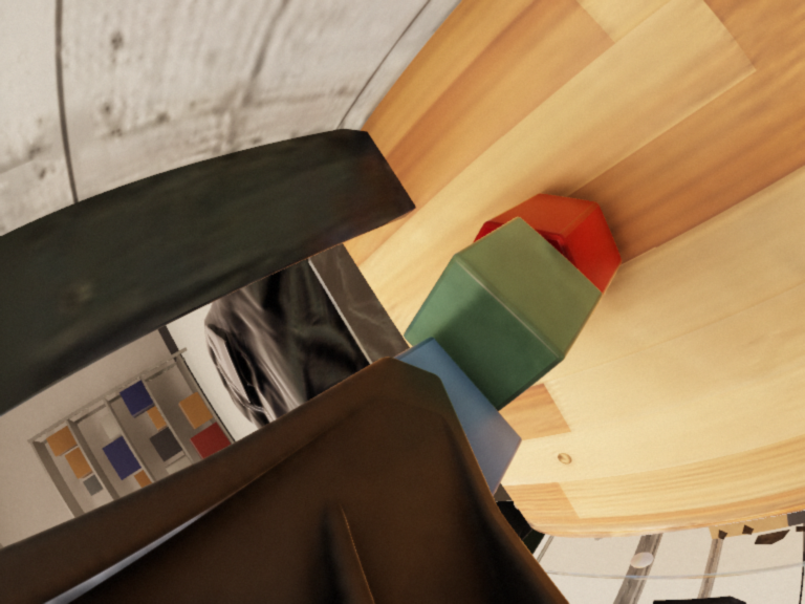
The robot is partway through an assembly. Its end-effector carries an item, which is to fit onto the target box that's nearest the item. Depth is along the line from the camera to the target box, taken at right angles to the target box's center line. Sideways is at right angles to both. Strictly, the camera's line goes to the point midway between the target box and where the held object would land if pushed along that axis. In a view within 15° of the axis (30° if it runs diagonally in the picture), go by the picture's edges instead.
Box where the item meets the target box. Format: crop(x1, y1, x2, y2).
crop(310, 170, 680, 540)
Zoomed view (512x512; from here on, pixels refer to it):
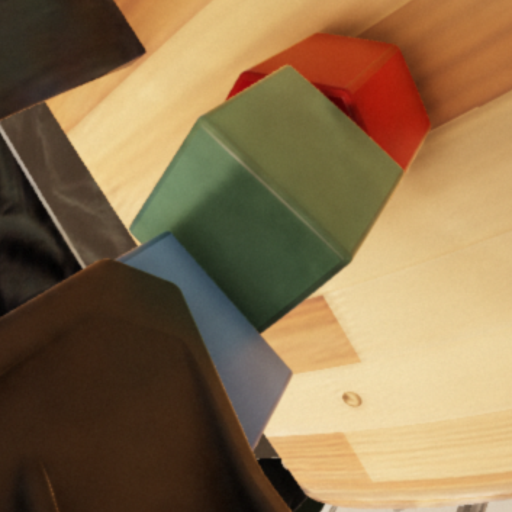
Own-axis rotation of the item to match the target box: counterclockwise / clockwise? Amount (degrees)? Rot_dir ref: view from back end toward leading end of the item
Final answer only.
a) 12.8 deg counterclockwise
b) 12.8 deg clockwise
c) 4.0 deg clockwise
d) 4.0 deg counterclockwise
d
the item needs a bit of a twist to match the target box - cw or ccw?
ccw
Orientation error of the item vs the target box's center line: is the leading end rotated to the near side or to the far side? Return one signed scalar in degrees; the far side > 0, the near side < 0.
20.5
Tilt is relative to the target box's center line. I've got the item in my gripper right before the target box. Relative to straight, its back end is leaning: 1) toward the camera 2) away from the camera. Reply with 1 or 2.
1
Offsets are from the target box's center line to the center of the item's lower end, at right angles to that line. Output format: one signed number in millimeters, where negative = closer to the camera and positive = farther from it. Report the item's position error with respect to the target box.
18.5
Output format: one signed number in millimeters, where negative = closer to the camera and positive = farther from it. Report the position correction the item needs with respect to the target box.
-18.5
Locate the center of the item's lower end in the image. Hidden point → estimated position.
[174, 347]
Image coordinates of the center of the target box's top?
[223, 245]
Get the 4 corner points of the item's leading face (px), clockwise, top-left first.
[70, 321], [169, 226], [297, 372], [178, 446]
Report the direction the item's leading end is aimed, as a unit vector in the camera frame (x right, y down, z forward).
[0.49, -0.17, 0.86]
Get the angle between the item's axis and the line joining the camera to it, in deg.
36.2 deg
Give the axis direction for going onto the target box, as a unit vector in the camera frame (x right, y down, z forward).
[0.64, -0.42, 0.65]
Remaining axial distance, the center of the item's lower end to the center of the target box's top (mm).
6.7 mm
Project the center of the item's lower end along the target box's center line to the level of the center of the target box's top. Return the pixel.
[197, 324]
